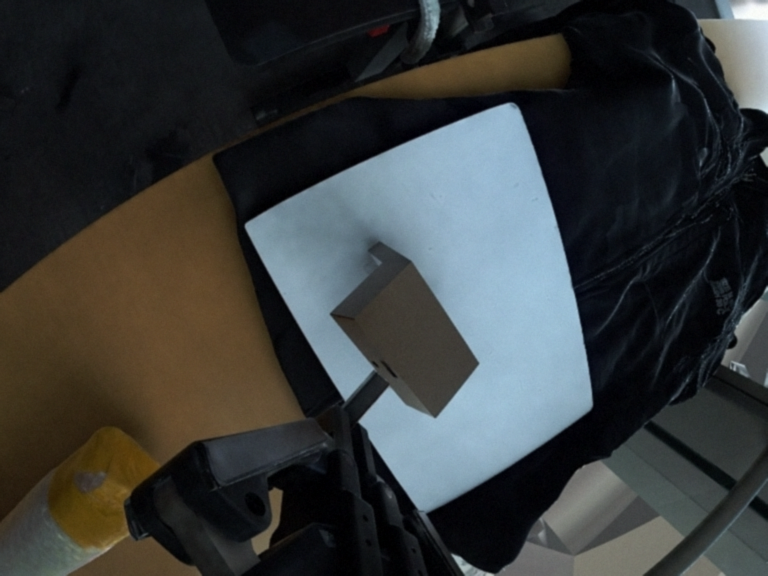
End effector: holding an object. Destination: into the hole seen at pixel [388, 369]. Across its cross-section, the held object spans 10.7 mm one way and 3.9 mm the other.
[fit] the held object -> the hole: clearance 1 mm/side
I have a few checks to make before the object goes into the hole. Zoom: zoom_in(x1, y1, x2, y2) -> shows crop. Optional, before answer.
zoom_in(320, 320, 420, 420)
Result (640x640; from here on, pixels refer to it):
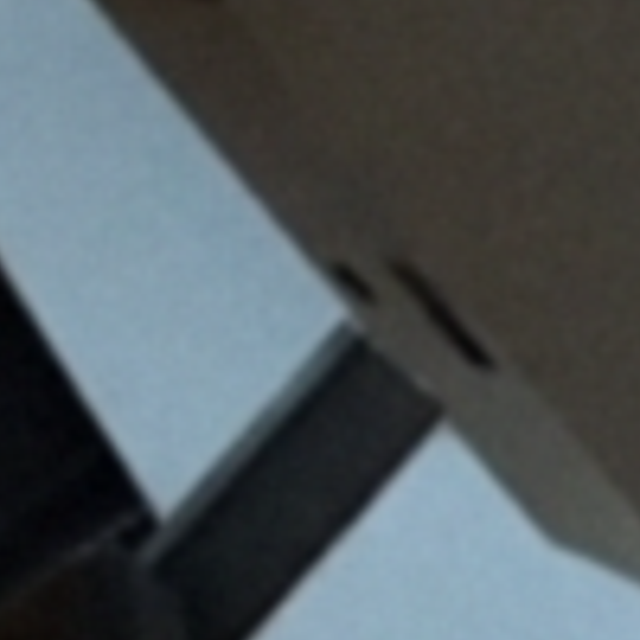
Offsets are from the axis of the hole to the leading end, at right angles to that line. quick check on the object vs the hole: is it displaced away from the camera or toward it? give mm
toward the camera, 5 mm
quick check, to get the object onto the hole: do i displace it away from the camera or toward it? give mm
away from the camera, 5 mm
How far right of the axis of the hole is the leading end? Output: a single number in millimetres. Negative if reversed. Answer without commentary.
0
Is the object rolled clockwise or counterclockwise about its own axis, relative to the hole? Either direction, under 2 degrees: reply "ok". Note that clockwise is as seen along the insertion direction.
counterclockwise
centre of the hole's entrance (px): (440, 315)
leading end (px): (401, 361)
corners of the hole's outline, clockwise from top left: (375, 252), (414, 266), (505, 376), (464, 360)
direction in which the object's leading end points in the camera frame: [0.63, -0.67, 0.39]
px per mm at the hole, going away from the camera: 3.1
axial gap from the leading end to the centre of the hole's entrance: 6 mm
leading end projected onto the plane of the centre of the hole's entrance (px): (452, 305)
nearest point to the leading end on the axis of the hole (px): (390, 369)
